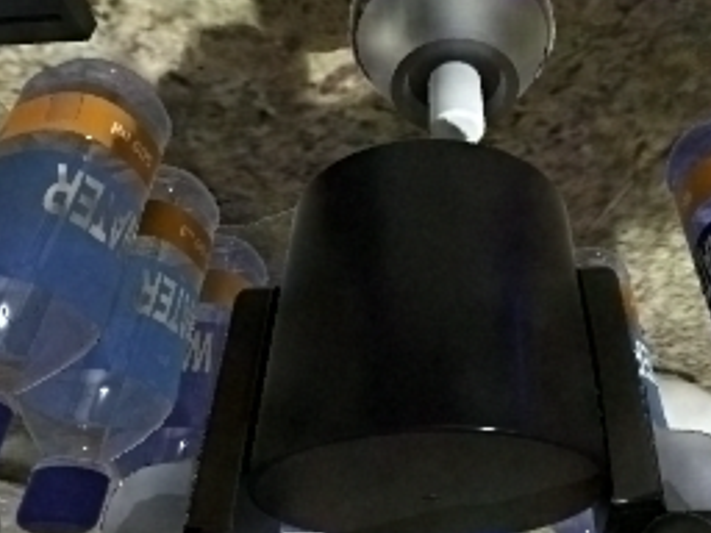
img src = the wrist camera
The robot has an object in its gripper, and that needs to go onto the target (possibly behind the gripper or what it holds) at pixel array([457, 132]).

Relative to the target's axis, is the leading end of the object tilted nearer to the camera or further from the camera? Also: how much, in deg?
0°

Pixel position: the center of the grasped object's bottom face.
(432, 232)

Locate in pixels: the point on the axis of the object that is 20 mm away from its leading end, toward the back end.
(432, 328)

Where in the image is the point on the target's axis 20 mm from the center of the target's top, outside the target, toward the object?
(461, 204)

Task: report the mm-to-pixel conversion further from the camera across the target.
3.2

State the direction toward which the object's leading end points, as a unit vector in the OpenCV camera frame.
[-0.04, -0.74, 0.67]

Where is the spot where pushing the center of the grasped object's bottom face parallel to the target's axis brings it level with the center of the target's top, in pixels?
(430, 130)
